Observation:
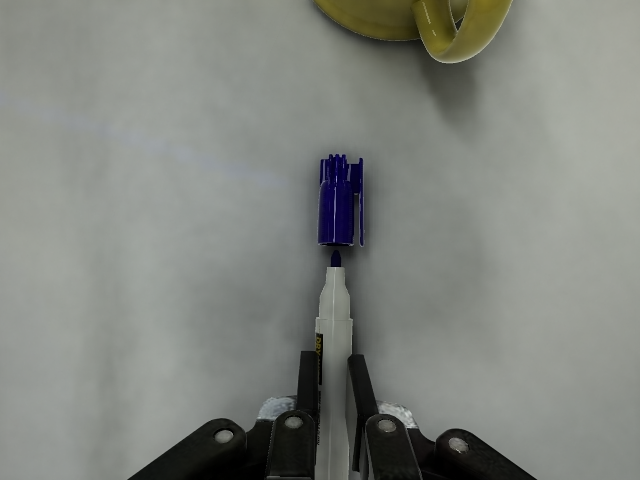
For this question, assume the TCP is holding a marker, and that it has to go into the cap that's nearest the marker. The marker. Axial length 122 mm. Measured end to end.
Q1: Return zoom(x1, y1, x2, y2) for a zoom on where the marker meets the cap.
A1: zoom(290, 220, 390, 320)
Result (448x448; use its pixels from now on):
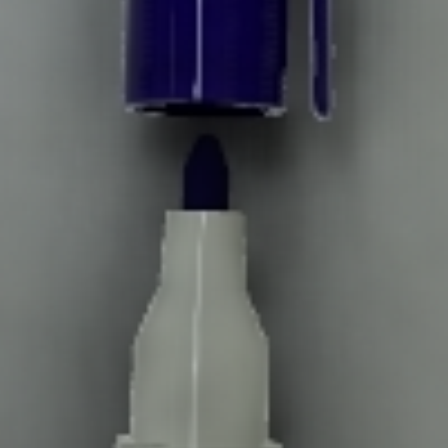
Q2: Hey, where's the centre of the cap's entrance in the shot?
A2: [203, 110]
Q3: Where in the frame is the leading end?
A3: [207, 132]
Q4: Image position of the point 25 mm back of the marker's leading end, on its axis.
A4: [199, 402]
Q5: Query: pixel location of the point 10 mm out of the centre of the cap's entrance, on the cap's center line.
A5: [200, 215]
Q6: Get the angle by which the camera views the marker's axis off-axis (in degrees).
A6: 84°
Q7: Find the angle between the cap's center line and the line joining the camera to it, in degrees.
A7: 84°
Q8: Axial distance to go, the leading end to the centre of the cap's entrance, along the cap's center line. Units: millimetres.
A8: 2.3 mm
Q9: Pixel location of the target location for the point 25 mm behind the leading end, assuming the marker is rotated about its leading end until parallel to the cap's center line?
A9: [200, 402]
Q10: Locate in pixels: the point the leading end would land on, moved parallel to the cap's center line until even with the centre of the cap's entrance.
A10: [207, 108]
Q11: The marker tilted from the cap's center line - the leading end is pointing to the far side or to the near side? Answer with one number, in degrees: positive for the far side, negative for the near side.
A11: +1
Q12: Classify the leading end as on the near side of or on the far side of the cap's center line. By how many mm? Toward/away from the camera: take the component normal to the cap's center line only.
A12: Hard to tell from this view: probably between 6.0 mm to the near side and 13.0 mm to the far side. A closer look or another angle would help.
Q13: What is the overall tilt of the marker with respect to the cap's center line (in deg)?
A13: 1°
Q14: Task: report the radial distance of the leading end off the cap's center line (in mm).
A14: 2.3 mm
